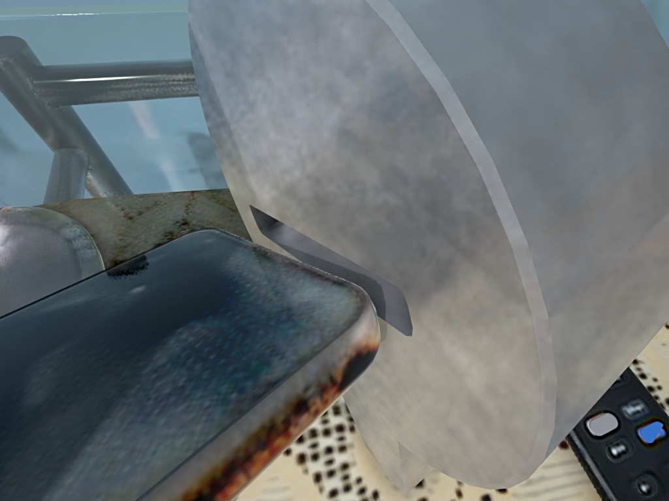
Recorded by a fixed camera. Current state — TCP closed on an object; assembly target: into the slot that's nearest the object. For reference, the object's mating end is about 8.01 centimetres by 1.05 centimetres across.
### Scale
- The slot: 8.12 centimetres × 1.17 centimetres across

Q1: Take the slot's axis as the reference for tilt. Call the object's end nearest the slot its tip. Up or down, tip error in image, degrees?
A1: Up 2°

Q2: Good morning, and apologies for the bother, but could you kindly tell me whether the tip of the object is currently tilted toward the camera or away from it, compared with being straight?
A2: Away

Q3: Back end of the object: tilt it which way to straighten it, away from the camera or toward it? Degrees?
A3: Away from the camera, 10°
